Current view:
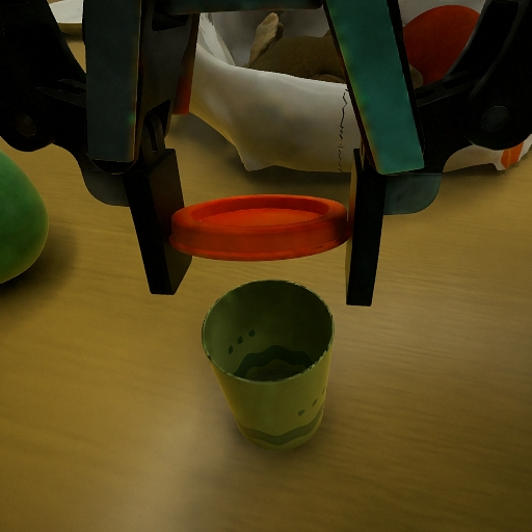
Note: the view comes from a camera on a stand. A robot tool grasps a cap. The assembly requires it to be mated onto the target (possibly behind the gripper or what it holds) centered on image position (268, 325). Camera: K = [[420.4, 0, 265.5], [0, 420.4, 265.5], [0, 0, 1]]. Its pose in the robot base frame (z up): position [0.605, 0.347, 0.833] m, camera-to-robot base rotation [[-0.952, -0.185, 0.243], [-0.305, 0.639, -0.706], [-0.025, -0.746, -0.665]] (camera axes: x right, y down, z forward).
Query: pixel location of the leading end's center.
[260, 235]
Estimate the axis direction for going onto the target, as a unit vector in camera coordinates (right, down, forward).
[0.02, 0.75, 0.67]
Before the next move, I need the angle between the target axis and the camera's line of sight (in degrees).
40
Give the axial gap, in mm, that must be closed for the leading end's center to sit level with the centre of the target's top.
34 mm
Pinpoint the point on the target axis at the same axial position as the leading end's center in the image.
[265, 246]
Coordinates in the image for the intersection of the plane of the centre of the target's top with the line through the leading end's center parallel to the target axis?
[263, 313]
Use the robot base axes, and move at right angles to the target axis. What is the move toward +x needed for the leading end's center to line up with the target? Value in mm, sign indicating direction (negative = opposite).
-3
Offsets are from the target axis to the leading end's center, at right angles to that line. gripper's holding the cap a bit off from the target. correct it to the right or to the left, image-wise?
to the right
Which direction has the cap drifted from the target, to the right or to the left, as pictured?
It has drifted to the left.
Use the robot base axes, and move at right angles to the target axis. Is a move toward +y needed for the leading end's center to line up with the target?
yes
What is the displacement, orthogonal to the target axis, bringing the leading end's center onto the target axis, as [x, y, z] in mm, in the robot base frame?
[-3.0, 4.5, 0.0]
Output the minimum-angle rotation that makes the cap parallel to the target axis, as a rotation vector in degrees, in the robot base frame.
[-20, -7, 0]
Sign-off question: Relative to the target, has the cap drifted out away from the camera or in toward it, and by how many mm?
Out away from the camera, 5 mm
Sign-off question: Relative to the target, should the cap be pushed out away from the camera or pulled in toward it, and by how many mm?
In toward the camera, 5 mm
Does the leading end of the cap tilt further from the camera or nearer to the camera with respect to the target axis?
nearer
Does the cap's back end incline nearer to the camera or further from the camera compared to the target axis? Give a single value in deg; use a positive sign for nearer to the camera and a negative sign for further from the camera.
-22
